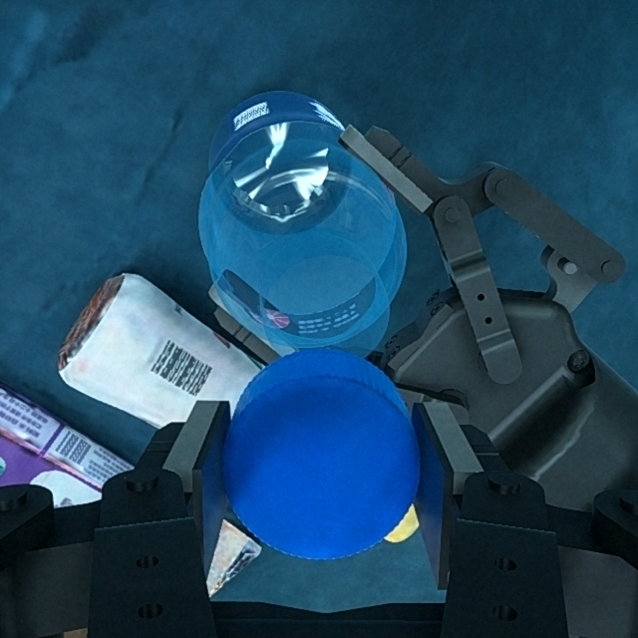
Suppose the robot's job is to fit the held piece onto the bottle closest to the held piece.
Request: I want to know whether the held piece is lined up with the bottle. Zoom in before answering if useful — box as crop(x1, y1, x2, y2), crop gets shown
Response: crop(90, 180, 480, 570)
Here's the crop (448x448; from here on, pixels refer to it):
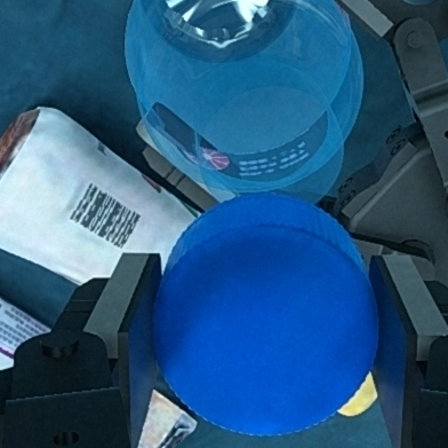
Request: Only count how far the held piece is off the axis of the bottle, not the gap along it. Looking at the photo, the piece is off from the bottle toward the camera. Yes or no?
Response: No
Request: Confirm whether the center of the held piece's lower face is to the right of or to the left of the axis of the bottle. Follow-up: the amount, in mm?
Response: 8.4 mm left
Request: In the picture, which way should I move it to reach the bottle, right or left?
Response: right
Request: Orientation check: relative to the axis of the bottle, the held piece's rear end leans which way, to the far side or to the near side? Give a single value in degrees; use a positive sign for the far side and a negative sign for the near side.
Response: -14
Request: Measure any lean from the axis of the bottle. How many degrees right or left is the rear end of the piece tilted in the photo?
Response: 4° left.
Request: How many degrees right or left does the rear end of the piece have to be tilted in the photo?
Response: 4° right.
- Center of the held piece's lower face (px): [265, 291]
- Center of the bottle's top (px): [271, 155]
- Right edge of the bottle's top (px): [343, 137]
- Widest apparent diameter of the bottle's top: 147 px
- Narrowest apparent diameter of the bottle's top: 132 px
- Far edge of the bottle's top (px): [286, 218]
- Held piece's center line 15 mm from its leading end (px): [265, 323]
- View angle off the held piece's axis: 22°
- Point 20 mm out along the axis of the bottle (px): [284, 196]
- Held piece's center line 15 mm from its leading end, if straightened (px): [275, 338]
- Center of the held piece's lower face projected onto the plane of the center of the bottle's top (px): [248, 209]
